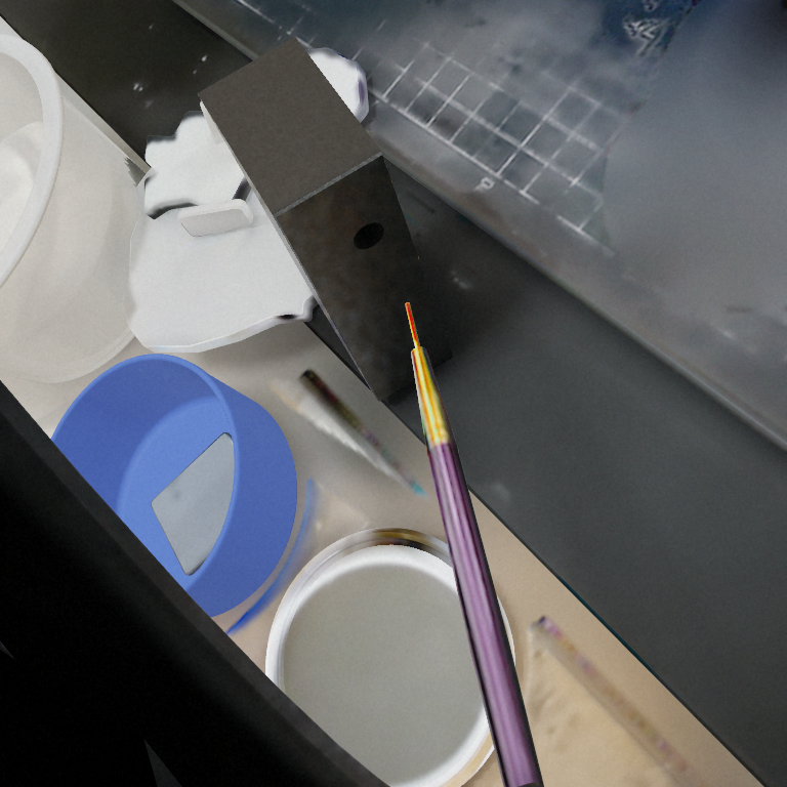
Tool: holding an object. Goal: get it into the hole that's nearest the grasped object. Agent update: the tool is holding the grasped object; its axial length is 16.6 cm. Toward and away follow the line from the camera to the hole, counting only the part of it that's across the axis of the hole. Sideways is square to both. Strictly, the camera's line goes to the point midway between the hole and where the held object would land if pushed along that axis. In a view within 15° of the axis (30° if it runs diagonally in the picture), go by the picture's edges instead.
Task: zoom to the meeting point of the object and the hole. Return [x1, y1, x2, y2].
[290, 180, 520, 410]
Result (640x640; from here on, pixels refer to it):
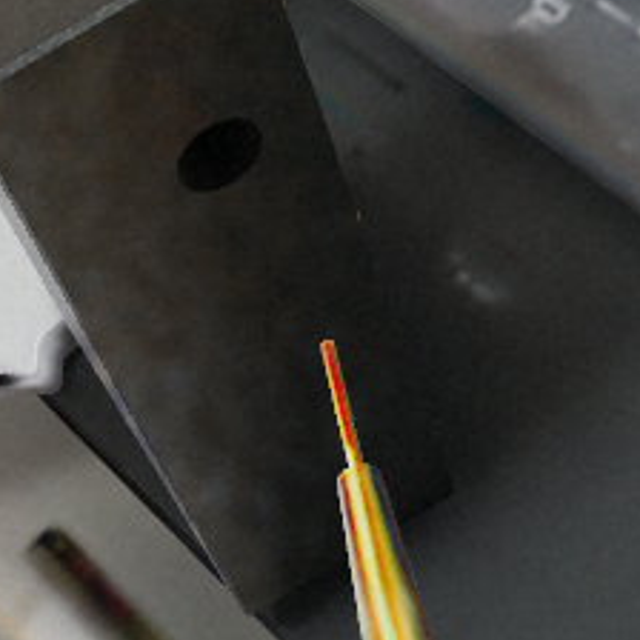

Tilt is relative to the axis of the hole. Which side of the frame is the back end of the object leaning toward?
Left

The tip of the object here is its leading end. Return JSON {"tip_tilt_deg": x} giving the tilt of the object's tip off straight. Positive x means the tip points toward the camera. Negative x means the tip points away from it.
{"tip_tilt_deg": -12}

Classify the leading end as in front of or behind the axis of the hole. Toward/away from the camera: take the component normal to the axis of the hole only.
behind
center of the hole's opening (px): x=220, y=155
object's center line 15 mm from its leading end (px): x=364, y=496
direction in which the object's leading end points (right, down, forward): [-0.16, -0.77, 0.61]
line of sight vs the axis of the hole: 52°
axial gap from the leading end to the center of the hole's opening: 14 mm
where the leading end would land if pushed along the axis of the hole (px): x=241, y=219
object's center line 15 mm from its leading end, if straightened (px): x=427, y=491
